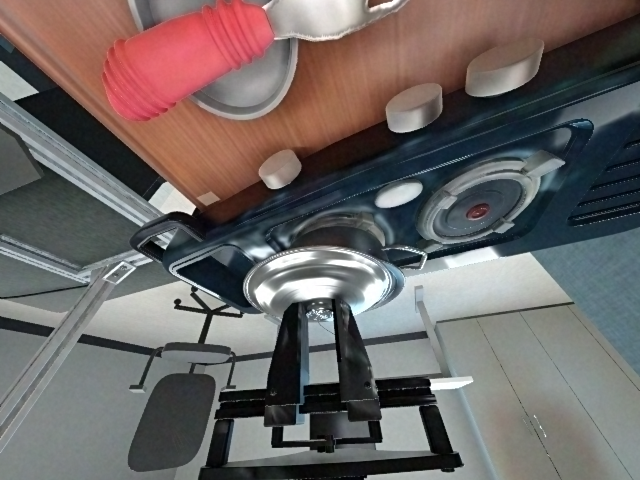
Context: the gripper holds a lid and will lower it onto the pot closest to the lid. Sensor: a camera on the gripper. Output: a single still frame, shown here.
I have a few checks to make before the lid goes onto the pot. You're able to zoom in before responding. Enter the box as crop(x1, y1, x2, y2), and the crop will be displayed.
crop(110, 120, 470, 480)
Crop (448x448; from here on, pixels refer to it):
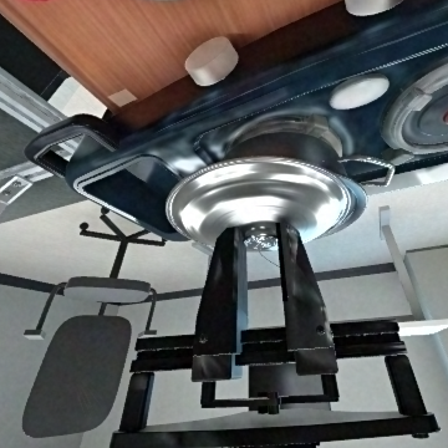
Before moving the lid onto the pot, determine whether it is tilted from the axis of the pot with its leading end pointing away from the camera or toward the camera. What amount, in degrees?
Away, 2.7°
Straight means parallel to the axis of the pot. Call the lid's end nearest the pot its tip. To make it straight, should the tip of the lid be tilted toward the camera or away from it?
The tip should be tilted 2.7° toward the camera.
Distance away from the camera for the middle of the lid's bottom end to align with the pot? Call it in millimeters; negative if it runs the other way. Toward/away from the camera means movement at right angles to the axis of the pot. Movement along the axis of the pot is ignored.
19.9
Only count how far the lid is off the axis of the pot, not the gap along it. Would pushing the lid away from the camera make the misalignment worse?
No
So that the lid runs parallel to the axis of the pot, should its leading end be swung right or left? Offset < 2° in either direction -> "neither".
neither
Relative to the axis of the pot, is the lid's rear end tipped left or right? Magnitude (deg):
Right, 0.9°
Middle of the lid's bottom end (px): (259, 211)
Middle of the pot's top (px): (283, 215)
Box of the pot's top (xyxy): [200, 167, 367, 244]
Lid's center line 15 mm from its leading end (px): (260, 239)
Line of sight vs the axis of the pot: 65.1°
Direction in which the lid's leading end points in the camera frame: [-0.05, -0.73, 0.68]
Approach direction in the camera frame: [-0.04, -0.76, 0.64]
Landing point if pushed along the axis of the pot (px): (258, 201)
